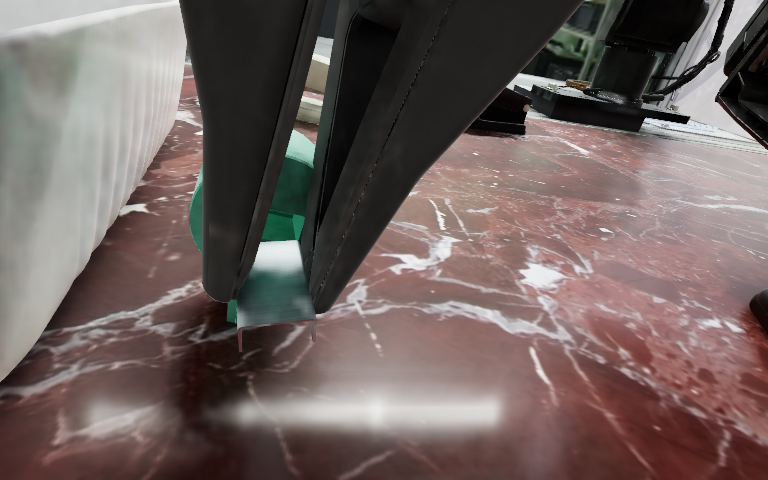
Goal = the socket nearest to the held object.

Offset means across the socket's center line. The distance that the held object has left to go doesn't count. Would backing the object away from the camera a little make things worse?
Yes
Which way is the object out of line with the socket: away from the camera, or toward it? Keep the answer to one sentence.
It is out of line away from the camera.
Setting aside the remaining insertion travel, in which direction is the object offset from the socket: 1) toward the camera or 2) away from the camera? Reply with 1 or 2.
2
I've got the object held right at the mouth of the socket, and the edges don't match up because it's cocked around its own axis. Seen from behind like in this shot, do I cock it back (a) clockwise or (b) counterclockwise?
a
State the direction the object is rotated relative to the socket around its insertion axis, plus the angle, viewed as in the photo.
counterclockwise, 15.3°
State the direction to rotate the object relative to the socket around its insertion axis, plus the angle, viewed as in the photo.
clockwise, 15.3°
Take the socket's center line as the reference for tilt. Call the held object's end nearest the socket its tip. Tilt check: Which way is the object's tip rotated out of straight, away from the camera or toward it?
The tip is rotated 4.7° toward the camera.
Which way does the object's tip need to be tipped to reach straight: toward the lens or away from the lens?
Away from the lens, by 4.7°.
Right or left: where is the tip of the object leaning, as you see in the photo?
left
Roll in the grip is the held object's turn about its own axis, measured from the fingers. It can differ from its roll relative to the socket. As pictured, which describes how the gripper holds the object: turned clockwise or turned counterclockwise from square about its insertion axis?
It's held turned counterclockwise from square.
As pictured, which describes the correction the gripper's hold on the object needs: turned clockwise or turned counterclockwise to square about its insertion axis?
It needs to be turned clockwise.
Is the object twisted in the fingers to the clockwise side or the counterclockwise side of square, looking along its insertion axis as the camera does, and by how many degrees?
the counterclockwise side, 13.5 degrees
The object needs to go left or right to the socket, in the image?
Right
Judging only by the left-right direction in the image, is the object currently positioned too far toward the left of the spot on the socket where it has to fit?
Yes
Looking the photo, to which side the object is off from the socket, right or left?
Left
